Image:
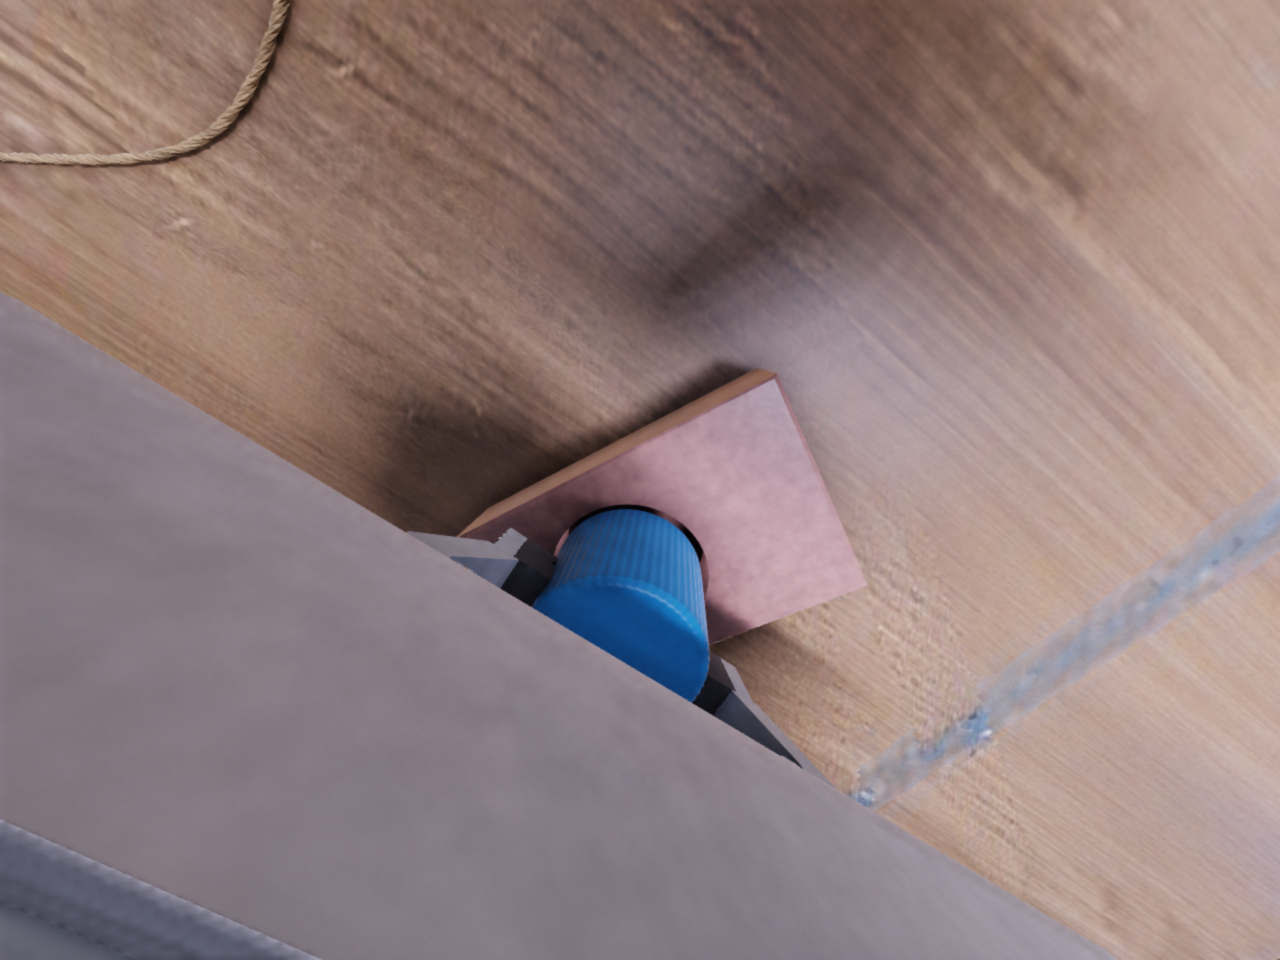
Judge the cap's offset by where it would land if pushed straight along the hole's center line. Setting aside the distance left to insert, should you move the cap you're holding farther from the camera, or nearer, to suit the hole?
Farther
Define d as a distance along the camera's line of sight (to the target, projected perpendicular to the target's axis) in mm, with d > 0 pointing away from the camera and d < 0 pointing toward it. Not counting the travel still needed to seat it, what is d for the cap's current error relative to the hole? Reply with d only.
-2
